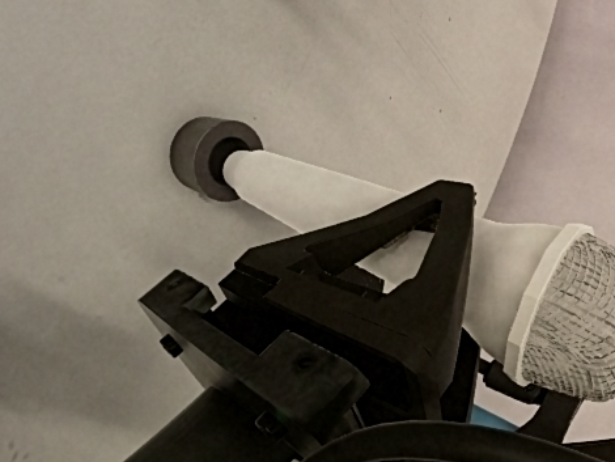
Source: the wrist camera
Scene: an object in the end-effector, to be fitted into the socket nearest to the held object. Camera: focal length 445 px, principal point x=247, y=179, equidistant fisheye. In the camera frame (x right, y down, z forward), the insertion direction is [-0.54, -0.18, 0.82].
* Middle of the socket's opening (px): x=230, y=161
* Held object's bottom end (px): x=239, y=169
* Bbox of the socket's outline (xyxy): [208, 136, 251, 186]
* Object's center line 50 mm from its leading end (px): x=282, y=187
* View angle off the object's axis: 30 degrees
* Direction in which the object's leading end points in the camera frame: [-0.47, -0.21, 0.86]
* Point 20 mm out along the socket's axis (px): x=247, y=166
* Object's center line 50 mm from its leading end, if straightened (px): x=288, y=184
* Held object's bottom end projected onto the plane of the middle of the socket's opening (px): x=236, y=168
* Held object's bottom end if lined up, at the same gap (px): x=233, y=162
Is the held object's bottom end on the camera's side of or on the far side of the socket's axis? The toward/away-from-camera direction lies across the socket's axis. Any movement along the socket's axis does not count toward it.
Far side
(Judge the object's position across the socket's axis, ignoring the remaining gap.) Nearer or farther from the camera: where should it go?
nearer
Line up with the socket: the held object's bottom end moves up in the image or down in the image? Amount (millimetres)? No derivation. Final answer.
Up, 3 mm
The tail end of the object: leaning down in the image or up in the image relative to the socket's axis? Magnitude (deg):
Down, 3 degrees
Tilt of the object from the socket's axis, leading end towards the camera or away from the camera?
Away
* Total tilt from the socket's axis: 5 degrees
